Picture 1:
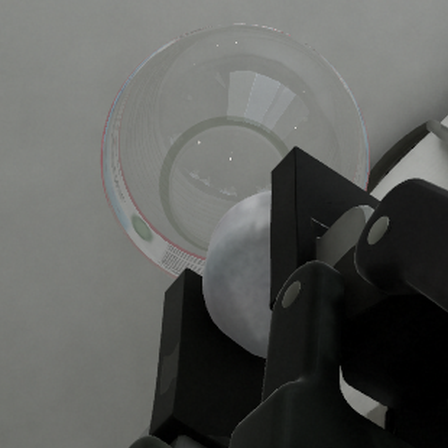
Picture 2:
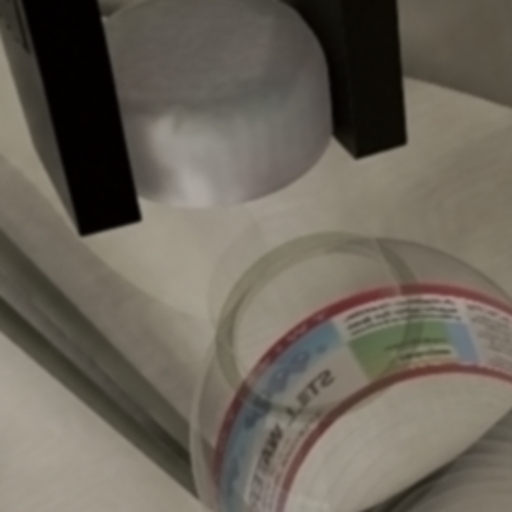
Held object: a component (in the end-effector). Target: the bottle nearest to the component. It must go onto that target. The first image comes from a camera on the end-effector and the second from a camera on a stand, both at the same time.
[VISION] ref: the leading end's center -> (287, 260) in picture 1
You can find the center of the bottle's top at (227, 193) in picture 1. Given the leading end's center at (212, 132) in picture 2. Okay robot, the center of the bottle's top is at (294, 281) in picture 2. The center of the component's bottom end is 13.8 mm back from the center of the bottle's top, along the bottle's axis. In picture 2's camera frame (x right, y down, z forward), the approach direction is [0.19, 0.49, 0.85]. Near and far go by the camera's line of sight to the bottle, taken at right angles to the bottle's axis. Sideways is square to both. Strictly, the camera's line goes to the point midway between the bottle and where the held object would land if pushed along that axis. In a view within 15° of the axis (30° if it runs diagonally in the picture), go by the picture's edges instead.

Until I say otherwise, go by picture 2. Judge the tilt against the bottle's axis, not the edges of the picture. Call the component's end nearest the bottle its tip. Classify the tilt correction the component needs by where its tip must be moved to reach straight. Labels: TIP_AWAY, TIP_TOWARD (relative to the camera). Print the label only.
TIP_AWAY
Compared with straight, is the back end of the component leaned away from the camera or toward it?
Away from the camera
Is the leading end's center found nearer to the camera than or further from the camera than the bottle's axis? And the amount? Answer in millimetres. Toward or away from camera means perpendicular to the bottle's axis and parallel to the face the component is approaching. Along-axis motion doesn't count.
further, 14.9 mm
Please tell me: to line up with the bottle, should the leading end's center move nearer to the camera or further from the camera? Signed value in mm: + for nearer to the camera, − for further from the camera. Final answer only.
14.9
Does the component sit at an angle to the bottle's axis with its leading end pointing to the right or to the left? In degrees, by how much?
left, 18°
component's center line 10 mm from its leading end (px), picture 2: (202, 60)
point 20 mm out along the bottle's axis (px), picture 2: (238, 189)
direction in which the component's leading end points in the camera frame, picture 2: [-0.03, 0.71, 0.70]
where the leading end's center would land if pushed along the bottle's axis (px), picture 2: (251, 197)
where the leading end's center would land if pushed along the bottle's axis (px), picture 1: (286, 245)
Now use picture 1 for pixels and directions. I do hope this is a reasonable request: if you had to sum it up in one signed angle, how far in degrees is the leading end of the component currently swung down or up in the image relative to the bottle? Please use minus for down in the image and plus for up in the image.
+19°
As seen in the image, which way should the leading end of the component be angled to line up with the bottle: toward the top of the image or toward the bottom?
bottom
